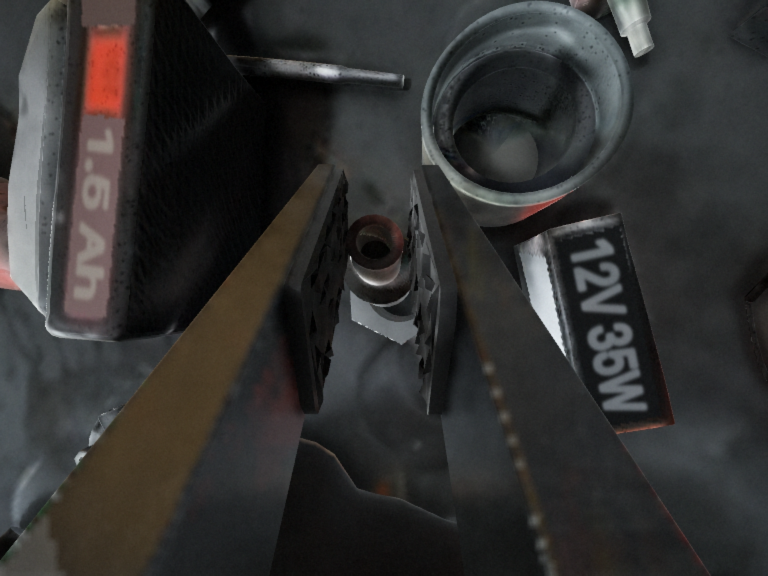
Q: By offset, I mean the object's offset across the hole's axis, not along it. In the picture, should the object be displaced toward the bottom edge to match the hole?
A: Yes
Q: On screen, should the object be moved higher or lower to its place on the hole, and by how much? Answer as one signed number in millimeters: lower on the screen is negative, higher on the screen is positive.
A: -3.6 mm
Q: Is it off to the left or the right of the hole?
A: left
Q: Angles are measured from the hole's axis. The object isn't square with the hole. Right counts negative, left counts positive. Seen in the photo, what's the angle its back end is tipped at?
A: -3°
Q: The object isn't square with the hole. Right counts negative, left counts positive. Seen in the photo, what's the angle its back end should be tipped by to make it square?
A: 3°
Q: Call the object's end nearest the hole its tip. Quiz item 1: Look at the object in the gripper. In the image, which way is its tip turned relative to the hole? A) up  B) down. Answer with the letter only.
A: B
